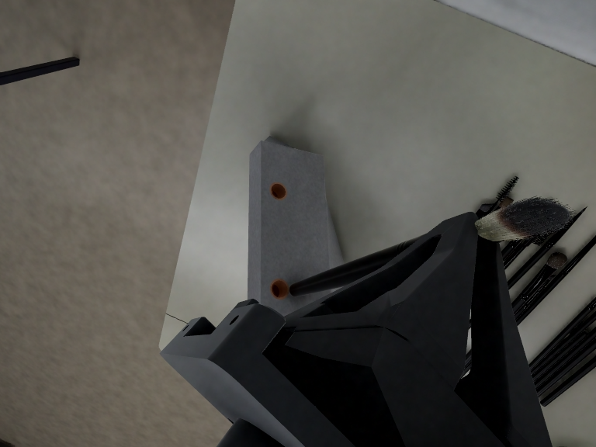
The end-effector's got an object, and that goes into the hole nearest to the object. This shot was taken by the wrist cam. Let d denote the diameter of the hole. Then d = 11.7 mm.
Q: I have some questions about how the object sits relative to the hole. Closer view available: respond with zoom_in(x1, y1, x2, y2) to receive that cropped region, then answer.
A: zoom_in(240, 240, 340, 340)
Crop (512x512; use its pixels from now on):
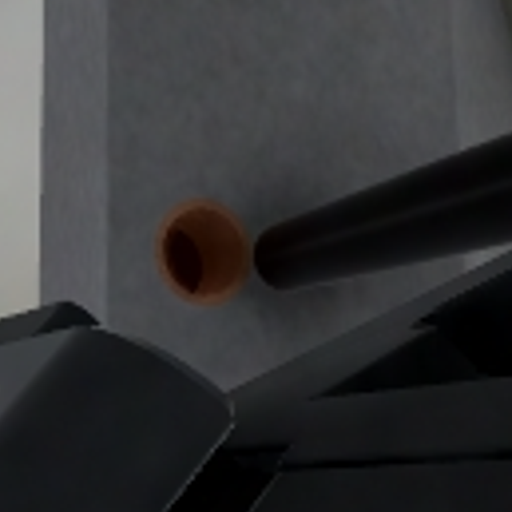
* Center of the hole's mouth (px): (203, 251)
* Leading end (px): (280, 258)
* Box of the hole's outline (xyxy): [163, 208, 243, 295]
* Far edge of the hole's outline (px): (240, 238)
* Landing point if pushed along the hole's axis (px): (275, 260)
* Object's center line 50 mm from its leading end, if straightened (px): (482, 189)
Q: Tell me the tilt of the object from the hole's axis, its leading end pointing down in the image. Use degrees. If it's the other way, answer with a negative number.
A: -1
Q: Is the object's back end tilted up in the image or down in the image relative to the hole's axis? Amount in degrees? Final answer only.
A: Down, 1 degree
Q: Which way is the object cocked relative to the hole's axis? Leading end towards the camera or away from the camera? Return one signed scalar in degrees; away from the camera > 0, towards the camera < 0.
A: +1
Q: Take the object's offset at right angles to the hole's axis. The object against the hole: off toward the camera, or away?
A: away
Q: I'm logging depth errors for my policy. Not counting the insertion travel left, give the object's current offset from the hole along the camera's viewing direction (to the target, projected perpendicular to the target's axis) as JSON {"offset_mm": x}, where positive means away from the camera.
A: {"offset_mm": 9.8}
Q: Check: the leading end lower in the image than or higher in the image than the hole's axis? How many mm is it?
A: Lower, 4.3 mm
